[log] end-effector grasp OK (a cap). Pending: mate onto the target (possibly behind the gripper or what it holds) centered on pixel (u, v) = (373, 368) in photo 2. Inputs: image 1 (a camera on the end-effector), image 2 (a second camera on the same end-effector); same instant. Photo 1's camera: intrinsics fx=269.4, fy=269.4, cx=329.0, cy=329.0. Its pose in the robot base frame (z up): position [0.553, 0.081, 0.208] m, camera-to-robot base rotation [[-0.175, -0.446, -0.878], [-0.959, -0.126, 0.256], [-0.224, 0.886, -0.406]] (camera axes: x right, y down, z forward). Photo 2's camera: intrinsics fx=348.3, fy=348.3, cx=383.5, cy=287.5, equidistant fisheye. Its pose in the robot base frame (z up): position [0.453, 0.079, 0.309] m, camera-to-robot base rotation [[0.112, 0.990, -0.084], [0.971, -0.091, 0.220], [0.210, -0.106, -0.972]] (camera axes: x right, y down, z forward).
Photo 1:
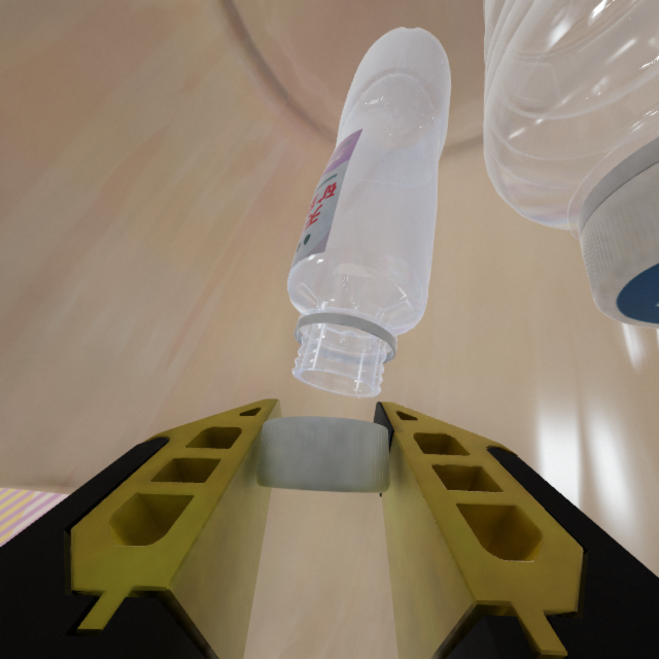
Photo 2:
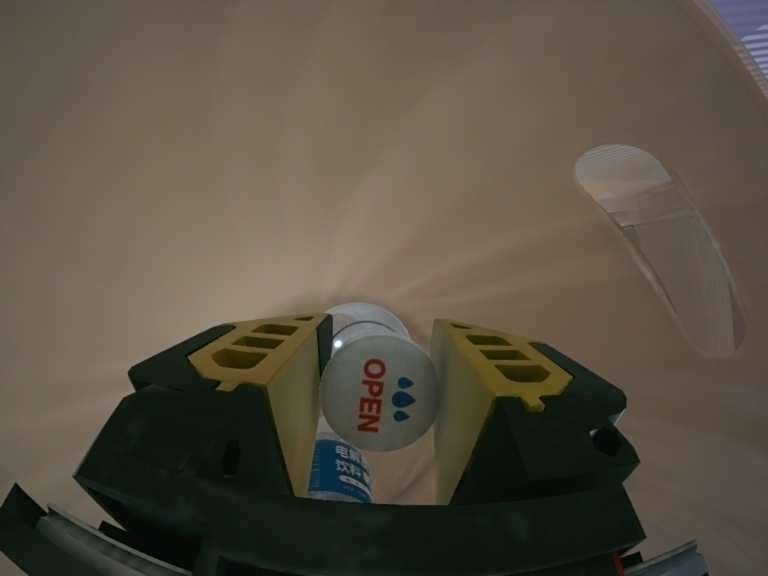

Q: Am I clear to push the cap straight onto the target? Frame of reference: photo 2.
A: No. Tilt the cap's rear end 10.7 deg right and 3.7 deg up in the image, pivoting on its leading end. Shift the cap 4 mm up in the image. Then push it straight on.
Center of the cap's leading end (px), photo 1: (325, 428)
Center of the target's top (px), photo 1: (335, 384)
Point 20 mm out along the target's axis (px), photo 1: (319, 452)
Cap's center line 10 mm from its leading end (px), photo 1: (323, 468)
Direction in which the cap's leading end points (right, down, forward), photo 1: [0.04, -0.87, 0.48]
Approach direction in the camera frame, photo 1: [0.22, -0.89, 0.41]
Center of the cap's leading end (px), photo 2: (380, 385)
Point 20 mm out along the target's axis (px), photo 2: (385, 377)
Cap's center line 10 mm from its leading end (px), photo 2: (380, 393)
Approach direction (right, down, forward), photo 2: [-0.21, 0.11, 0.97]
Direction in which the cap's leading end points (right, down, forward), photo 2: [-0.03, 0.04, 1.00]
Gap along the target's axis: 14 mm
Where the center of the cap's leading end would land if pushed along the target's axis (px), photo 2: (372, 378)
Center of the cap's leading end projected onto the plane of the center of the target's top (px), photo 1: (335, 382)
